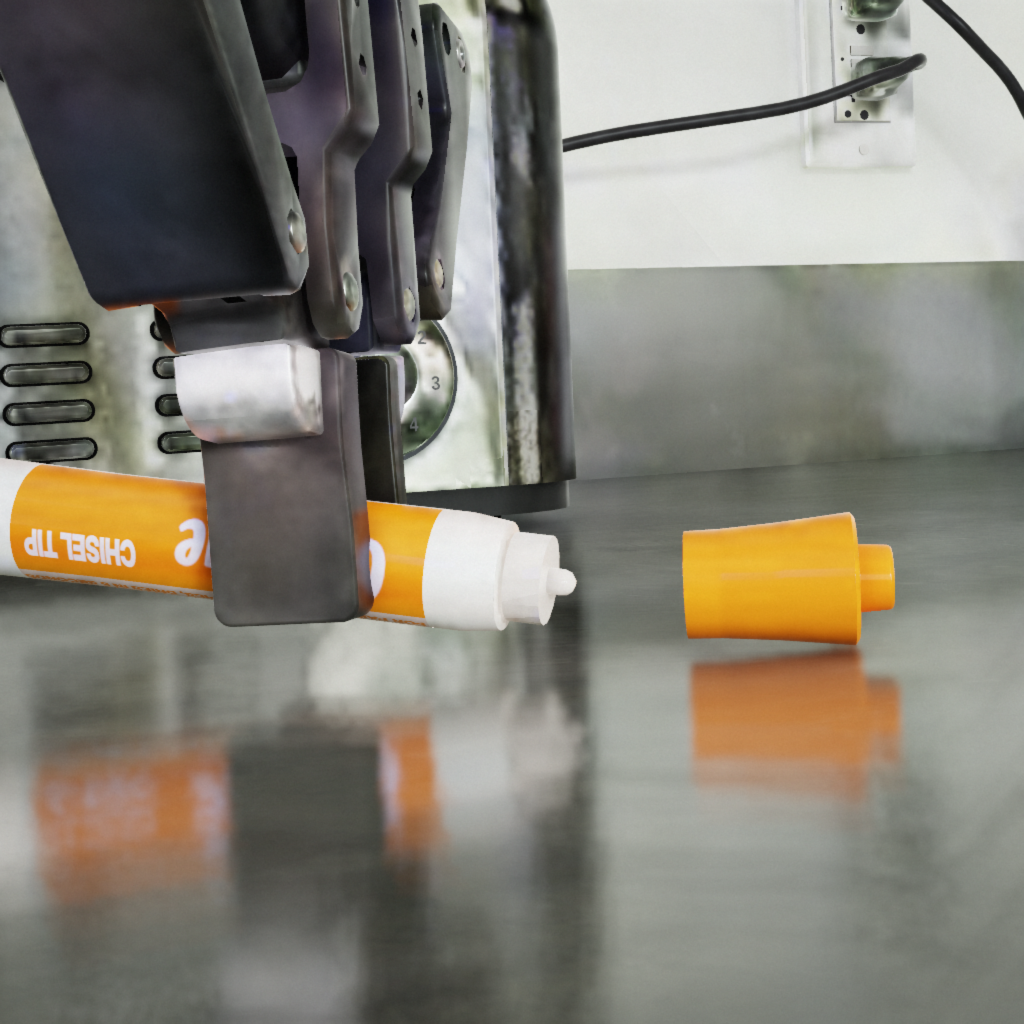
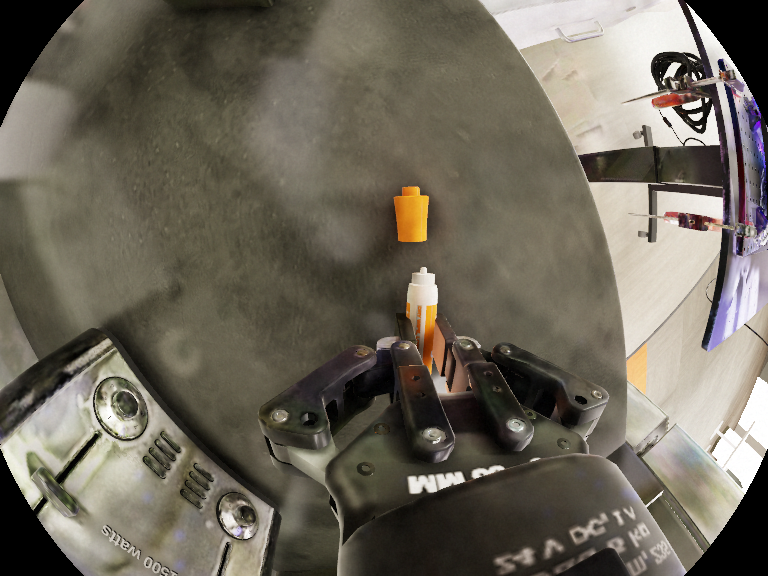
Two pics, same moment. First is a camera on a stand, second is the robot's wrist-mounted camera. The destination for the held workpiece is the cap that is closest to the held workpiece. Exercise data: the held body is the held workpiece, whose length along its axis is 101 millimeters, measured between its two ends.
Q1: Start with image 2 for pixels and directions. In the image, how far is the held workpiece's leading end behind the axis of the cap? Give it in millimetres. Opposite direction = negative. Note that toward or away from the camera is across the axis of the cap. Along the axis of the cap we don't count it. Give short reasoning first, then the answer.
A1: Image 2: leading end at (423, 266), cap at (412, 239)
Image 1: leading end at (576, 583), cap at (686, 584)
Let g be the gap along the axis, d the offset away from image 2's camera, and s the offset to the right in image 2
s ≈ 6.2 mm
In image 2 it looks 15.0 mm out along the axis: 0.99 g - 0.14 d = 15.0
In image 1 it looks -0.7 mm across the axis (down is positive): 1.0 d - 0.05 s = -0.7
Solving: g = 15.1 mm, d = -0.4 mm
=> -0.4
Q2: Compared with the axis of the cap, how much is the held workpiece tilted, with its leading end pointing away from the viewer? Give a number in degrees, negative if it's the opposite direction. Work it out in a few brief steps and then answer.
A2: Leading end at (423, 266)
30 mm back along its center line: (420, 319)
If it were straight, that would be at (423, 316)
The difference has a component of 3.2 px toward the viewer
At about 0.69 px/mm, that's 3.2 / 0.69 = 4.6 mm
Its rear end leans asin(4.6 / 30) = 9° that way, so its leading end points away from the viewer
=> 9
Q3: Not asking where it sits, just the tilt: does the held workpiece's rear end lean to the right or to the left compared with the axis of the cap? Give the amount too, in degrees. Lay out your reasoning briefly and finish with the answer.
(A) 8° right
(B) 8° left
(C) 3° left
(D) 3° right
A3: Leading end at (423, 266)
30 mm back along its center line: (420, 319)
If it were straight, that would be at (423, 316)
The difference has a component of 2.9 px to the left
At about 1.72 px/mm, that's 2.9 / 1.72 = 1.7 mm
Its rear end leans asin(1.7 / 30) = 3° that way, so its leading end points to the right
=> C
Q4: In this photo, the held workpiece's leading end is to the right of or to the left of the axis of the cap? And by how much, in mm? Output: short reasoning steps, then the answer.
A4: Leading end at (423, 266), cap at (412, 239)
Gap along the axis ≈ 15.1 mm
Pushed straight in, it lands at (423, 239)
Its miss has a component of 11.4 px to the right
Scale that way ≈ 1.83 px/mm
Offset = 11.4 / 1.83 = 6.2 mm
=> right, 6.2 mm
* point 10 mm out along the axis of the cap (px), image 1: (616, 587)
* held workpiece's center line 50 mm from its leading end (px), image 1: (246, 545)
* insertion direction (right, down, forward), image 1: [0.99, -0.05, -0.16]
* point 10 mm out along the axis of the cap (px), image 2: (412, 257)
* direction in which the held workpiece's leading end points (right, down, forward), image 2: [0.04, -0.99, -0.15]
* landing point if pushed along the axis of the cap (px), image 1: (683, 579)
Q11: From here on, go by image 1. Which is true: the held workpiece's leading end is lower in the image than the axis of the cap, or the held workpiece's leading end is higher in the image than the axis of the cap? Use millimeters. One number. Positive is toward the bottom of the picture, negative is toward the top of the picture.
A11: -0.7
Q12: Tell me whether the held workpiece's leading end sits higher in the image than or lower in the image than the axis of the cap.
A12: higher
